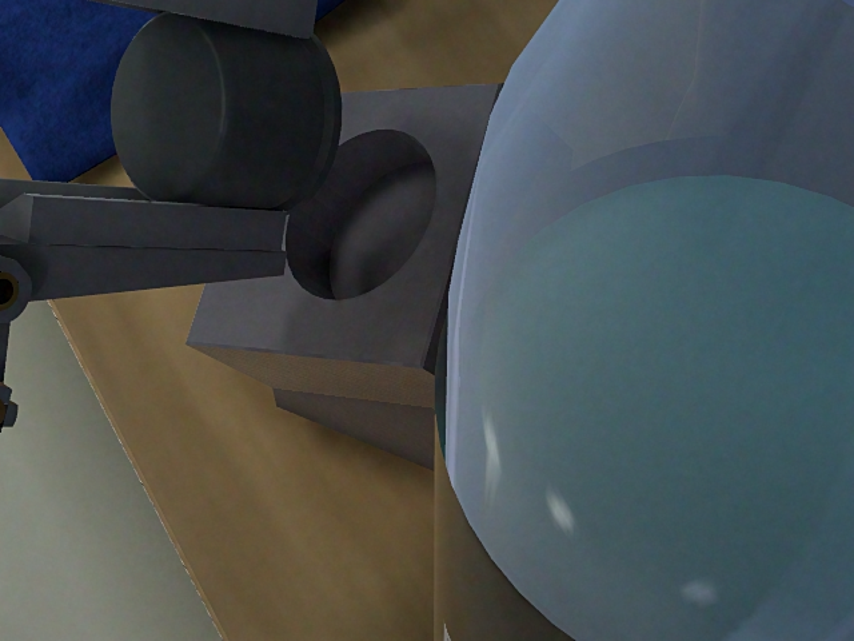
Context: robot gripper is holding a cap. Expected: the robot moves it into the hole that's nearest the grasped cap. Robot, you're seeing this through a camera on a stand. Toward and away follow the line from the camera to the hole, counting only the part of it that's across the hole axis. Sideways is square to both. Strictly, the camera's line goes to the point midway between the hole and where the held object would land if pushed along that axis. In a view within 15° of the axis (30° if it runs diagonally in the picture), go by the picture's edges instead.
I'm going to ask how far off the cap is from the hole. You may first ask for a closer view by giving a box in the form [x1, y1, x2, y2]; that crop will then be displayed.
[10, 0, 520, 510]
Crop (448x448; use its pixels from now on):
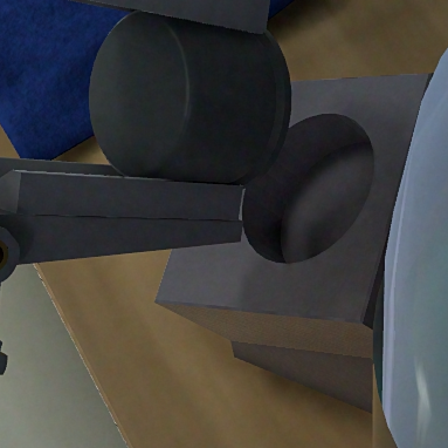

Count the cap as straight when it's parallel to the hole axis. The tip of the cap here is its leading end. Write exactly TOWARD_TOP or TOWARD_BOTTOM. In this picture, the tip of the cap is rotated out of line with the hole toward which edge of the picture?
TOWARD_TOP

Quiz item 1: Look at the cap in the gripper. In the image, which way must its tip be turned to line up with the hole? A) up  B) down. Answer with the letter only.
B

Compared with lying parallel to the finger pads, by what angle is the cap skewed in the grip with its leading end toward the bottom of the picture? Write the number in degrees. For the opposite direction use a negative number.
-1

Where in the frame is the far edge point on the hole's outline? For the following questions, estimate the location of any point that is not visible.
(261, 154)

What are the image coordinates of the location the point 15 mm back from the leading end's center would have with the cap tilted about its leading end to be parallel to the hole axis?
(184, 70)

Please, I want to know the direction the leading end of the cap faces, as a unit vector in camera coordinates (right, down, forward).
[0.66, -0.03, 0.75]

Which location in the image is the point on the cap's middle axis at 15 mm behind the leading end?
(176, 98)

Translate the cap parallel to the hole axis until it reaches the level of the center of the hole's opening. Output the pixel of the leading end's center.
(315, 167)

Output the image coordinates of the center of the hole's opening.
(305, 187)
